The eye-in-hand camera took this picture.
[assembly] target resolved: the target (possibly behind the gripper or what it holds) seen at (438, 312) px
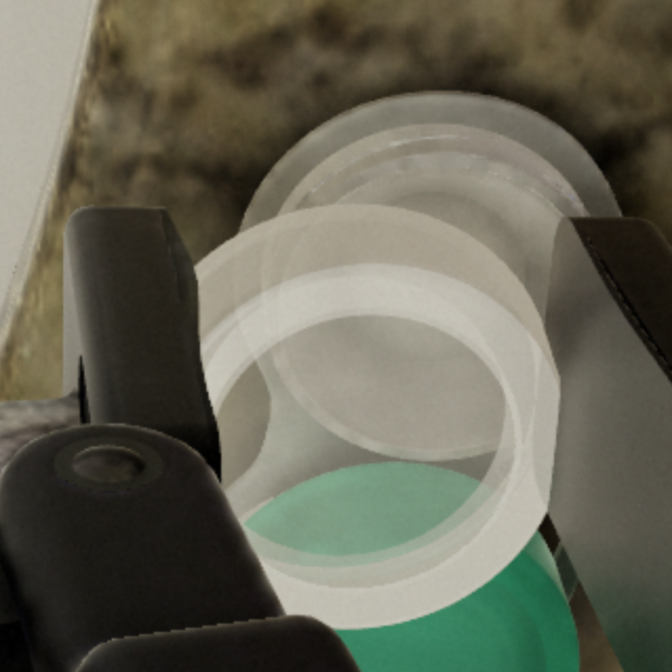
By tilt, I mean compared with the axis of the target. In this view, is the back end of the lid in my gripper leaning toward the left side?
No

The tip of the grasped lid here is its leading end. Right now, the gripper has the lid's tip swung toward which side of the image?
Left

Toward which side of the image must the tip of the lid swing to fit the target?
Right

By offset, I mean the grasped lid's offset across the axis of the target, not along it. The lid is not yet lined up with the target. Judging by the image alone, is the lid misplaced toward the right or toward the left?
Toward the left

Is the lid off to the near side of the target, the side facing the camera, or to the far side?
far
